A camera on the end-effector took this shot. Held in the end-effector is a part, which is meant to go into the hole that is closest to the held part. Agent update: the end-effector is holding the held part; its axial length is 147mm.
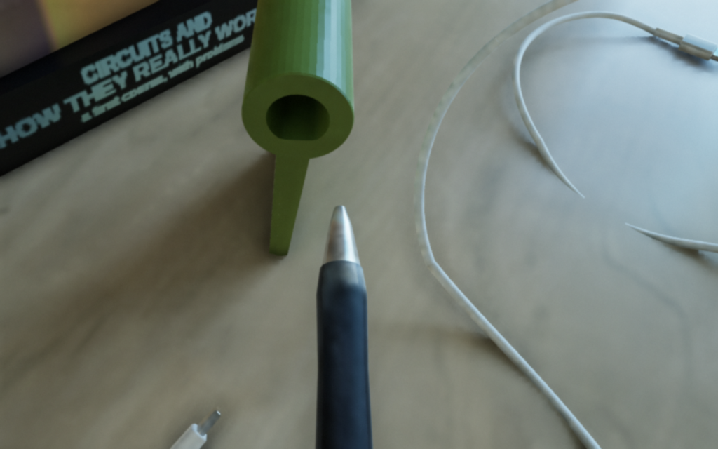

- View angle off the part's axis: 56 deg
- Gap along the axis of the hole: 24 mm
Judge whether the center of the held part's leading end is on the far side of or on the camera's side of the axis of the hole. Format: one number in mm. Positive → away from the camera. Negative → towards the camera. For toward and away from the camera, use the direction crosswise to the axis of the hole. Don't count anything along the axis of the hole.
5
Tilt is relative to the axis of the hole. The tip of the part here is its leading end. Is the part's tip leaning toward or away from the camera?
It's leaning toward the camera.
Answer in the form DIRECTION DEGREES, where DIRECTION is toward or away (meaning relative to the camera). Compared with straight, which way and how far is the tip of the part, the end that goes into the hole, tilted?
toward 7
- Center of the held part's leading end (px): (340, 208)
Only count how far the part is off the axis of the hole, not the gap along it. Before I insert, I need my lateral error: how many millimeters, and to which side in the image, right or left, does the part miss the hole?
11 mm, right
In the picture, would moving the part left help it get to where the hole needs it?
Yes
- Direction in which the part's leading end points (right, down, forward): [-0.01, -0.85, 0.53]
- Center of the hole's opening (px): (298, 120)
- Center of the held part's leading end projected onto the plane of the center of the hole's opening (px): (339, 137)
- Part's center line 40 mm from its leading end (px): (339, 380)
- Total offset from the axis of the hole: 12 mm
